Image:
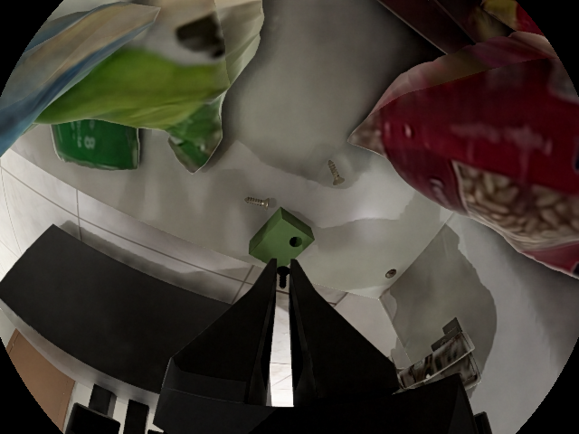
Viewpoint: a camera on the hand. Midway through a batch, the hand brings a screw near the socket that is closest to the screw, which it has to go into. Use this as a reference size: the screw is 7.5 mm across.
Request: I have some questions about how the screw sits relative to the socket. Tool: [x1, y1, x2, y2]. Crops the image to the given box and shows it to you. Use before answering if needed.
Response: [230, 220, 330, 320]
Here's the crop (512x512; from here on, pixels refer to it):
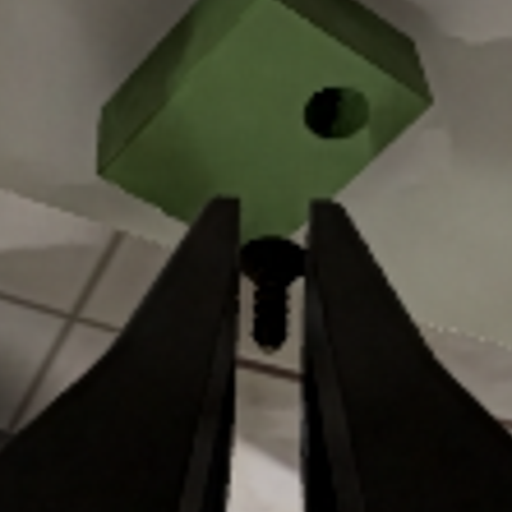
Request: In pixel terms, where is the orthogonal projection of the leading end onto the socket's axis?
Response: (366, 254)
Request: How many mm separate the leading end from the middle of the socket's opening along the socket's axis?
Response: 25 mm
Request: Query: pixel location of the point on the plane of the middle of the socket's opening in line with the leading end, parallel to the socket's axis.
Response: (256, 114)
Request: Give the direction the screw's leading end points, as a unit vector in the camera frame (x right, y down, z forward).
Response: [0.01, -0.60, 0.80]
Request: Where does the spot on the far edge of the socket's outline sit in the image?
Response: (340, 139)
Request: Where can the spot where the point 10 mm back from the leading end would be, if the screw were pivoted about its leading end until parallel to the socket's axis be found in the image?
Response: (281, 327)
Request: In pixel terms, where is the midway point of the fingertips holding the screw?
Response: (273, 243)
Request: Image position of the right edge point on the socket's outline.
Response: (370, 107)
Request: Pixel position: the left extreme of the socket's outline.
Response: (303, 118)
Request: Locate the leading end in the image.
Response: (272, 257)
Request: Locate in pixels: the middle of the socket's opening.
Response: (336, 113)
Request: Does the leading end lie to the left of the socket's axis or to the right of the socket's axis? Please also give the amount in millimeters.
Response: Left, 10 mm
